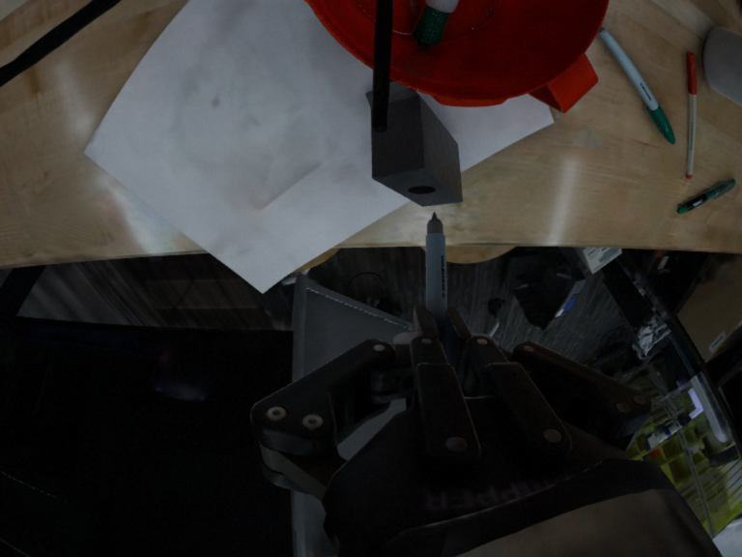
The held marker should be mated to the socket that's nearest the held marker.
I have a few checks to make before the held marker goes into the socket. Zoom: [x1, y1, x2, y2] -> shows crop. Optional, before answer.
[360, 160, 490, 290]
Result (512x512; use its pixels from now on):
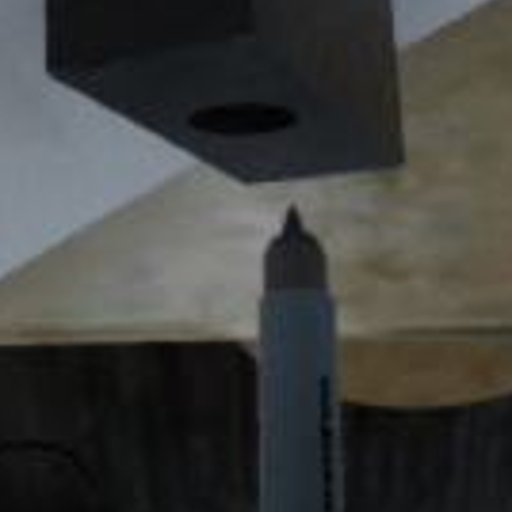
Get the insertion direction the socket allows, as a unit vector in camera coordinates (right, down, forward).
[-0.02, -1.00, 0.03]
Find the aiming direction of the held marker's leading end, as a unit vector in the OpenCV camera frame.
[0.04, -0.96, 0.29]
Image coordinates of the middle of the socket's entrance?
(242, 120)
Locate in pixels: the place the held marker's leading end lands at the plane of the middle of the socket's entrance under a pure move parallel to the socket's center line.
(287, 113)
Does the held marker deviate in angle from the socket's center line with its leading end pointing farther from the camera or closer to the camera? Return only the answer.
Farther
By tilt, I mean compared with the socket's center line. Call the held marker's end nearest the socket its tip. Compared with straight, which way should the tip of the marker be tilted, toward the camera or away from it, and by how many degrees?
Toward the camera, 15°
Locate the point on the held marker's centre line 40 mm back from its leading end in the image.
(301, 485)
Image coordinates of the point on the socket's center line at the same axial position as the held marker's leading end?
(246, 212)
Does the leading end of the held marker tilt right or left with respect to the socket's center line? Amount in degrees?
0 degrees
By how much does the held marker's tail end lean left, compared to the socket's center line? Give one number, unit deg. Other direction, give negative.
0
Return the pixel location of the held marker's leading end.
(292, 206)
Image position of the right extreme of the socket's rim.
(297, 118)
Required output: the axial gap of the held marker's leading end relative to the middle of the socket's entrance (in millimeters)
13.6 mm
